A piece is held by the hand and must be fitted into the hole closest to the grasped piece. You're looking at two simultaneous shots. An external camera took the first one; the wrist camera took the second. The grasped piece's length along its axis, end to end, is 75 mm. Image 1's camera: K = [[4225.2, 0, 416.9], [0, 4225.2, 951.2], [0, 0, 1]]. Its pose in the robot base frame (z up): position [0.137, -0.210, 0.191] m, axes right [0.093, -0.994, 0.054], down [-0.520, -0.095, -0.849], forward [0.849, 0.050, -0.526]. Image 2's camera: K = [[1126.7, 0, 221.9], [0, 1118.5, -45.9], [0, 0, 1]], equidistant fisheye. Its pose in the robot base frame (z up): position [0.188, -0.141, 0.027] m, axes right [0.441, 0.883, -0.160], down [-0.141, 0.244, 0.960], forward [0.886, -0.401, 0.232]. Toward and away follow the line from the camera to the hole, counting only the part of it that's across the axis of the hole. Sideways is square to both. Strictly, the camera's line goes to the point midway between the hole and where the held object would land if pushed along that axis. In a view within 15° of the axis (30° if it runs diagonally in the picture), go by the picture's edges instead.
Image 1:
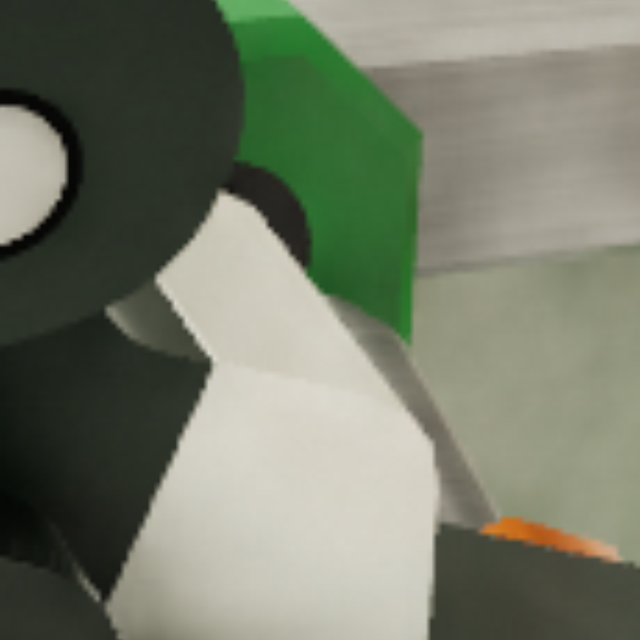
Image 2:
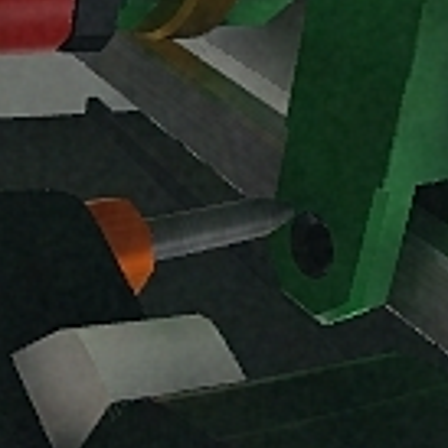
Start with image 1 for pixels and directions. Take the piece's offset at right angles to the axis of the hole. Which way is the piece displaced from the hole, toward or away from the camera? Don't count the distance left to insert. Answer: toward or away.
away
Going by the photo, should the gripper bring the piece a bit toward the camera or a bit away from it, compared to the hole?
A bit toward the camera, 6.4 mm.
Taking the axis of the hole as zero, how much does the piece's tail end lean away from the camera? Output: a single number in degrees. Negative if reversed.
-4
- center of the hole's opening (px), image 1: [215, 260]
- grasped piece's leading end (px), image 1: [324, 318]
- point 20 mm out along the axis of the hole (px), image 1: [372, 419]
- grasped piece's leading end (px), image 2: [287, 210]
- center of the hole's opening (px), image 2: [311, 245]
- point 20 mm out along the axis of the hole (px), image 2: [202, 266]
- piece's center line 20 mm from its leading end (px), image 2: [192, 231]
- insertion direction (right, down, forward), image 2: [0.82, 0.00, 0.57]
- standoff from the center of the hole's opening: 1.1 mm
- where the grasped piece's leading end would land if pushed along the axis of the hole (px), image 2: [293, 209]
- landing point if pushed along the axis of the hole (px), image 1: [315, 310]
